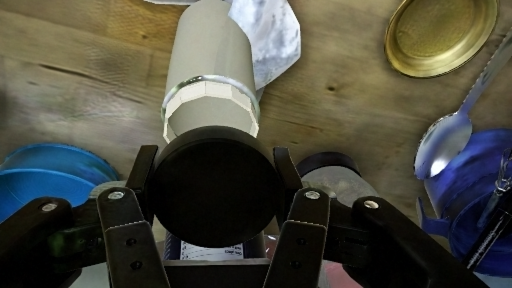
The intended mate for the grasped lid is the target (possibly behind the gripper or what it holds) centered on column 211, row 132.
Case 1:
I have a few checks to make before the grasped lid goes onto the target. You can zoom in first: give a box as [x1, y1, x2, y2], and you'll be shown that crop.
[110, 60, 330, 280]
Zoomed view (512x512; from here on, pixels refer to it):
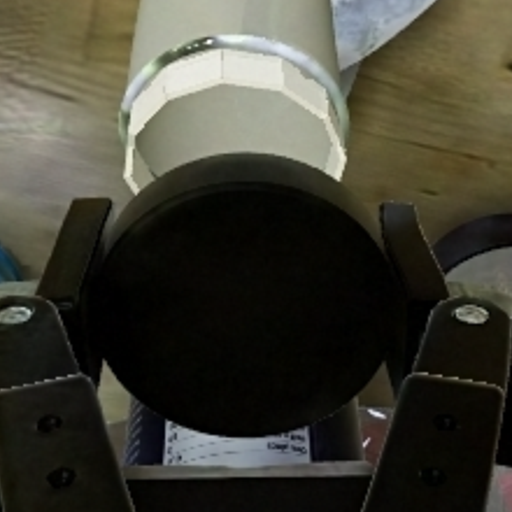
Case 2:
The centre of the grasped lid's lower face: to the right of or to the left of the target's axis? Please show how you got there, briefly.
Leading end at [246, 280], target at [235, 168]
Gap along the axis ≈ 30.5 mm
Pushed straight on, it lands at [245, 169]
Its miss has a component of 10.0 px to the right
Scale that way ≈ 4.95 px/mm
Offset = 10.0 / 4.95 = 2.0 mm
Answer: Right
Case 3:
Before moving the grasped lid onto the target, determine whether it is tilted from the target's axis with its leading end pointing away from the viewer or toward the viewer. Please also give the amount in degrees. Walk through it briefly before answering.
Leading end at [246, 280]
10 mm back along its center line: [247, 310]
If it were straight, that would be at [247, 324]
The difference has a component of 11.3 px toward the viewer
At about 3.82 px/mm, that's 11.3 / 3.82 = 3.0 mm
Its tail end leans asin(3.0 / 10) = 17° that way, so its leading end points away from the viewer
Answer: Away, 17°
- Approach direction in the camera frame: [-0.08, -0.67, 0.74]
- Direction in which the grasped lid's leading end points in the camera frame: [-0.09, -0.43, 0.90]
